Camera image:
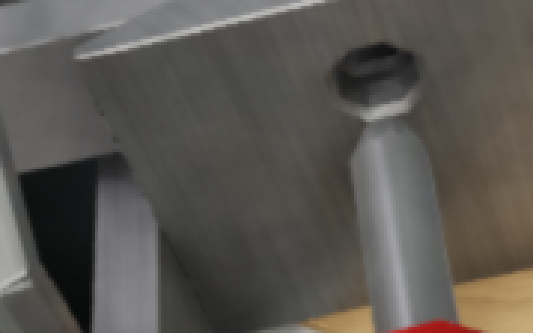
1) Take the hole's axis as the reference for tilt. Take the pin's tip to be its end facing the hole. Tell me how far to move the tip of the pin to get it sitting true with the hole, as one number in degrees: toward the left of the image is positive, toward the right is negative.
-2°
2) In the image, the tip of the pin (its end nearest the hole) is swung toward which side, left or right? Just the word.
left
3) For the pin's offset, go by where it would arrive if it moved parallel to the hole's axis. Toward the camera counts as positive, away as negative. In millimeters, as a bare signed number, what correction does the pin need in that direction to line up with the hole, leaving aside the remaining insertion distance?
2
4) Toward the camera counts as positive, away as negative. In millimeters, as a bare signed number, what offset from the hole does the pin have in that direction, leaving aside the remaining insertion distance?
-2
